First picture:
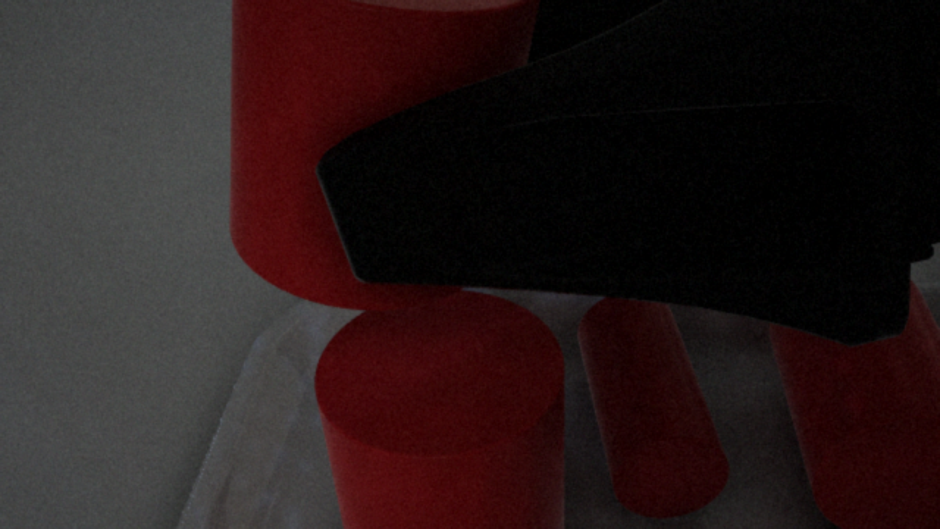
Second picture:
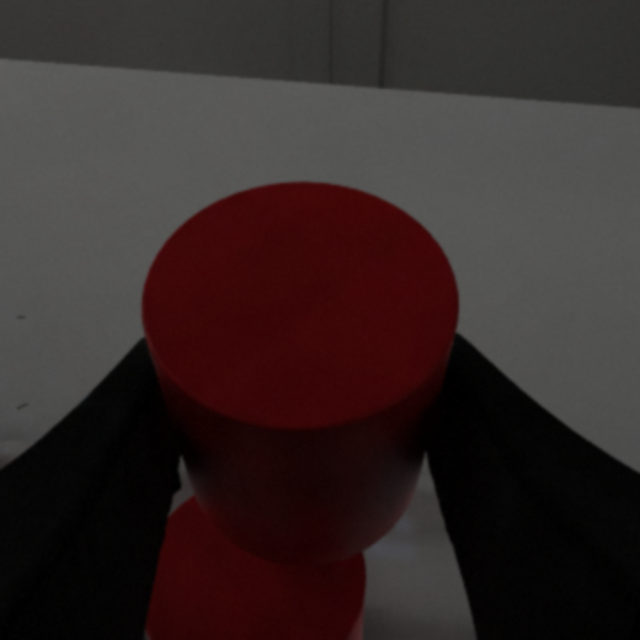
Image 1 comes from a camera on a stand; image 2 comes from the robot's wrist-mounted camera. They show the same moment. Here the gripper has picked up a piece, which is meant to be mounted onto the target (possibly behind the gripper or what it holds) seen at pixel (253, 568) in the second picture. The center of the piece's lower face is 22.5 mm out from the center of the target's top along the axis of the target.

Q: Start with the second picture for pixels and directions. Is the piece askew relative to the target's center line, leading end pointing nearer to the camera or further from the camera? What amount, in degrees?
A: Further, 12°
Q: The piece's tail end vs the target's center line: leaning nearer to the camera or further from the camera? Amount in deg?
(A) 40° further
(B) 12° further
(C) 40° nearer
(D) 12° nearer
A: D
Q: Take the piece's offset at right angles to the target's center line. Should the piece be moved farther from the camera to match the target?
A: No
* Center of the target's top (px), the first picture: (439, 363)
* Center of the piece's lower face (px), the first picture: (361, 231)
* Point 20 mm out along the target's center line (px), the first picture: (429, 274)
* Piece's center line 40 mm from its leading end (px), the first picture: (385, 12)
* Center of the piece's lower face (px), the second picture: (304, 446)
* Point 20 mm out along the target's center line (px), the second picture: (247, 508)
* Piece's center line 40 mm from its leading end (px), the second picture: (301, 323)
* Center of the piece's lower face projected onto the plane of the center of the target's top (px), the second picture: (305, 515)
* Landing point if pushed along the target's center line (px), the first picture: (376, 330)
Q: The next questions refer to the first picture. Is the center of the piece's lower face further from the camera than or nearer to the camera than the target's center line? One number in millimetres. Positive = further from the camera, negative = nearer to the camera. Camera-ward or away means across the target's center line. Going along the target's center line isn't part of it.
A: 11.7
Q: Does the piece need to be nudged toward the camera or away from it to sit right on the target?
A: Toward it
